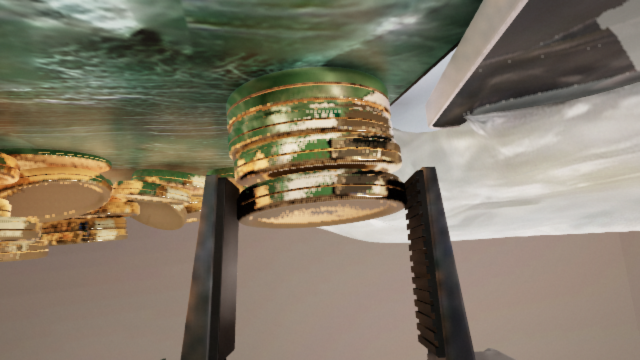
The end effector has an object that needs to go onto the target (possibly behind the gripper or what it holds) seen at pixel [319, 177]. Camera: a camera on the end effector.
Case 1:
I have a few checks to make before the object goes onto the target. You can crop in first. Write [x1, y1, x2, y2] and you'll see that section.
[190, 50, 490, 350]
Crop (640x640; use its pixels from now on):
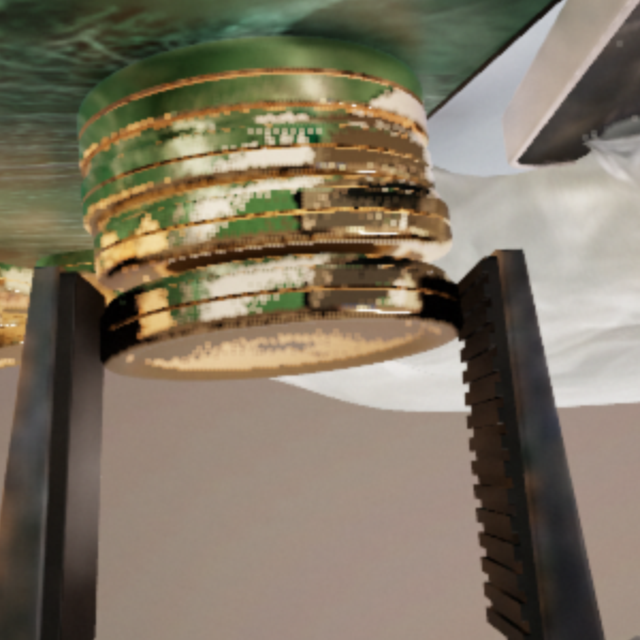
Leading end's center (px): (278, 304)
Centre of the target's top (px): (275, 272)
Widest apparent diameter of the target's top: 355 px
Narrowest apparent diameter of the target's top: 47 px
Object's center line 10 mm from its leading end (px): (283, 351)
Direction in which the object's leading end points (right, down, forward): [-0.09, -0.96, 0.26]
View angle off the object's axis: 77°
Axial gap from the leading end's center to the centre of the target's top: 6.8 mm
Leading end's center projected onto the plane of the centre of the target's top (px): (275, 272)
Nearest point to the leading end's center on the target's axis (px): (278, 304)

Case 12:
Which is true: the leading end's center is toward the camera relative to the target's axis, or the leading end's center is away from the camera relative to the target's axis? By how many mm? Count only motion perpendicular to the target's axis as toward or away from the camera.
Hard to tell from this view: somewhere between 2.0 mm toward and 13.0 mm away. I'd look again from closer, or from another side.

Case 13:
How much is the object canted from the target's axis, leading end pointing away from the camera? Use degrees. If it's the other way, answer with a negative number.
8

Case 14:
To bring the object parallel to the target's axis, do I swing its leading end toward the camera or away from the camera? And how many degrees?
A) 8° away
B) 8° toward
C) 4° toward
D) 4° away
B

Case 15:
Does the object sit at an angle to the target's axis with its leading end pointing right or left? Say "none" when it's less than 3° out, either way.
none
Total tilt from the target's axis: 8°
